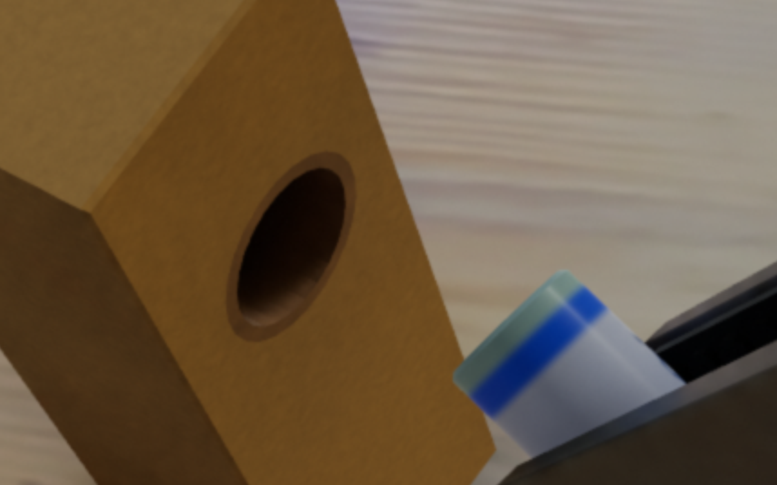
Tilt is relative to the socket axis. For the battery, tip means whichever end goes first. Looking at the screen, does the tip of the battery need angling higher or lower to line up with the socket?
Lower
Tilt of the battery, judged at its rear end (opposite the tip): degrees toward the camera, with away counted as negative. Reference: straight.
-21°
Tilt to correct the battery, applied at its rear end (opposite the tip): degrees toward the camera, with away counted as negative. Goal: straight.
21°
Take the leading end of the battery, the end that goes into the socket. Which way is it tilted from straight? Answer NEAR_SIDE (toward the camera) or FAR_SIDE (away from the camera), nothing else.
NEAR_SIDE
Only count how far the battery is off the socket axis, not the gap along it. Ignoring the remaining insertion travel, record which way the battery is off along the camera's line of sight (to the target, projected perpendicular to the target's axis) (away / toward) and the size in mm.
Toward, 2 mm
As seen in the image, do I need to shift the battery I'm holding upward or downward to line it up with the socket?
downward
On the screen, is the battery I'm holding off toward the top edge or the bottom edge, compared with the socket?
top
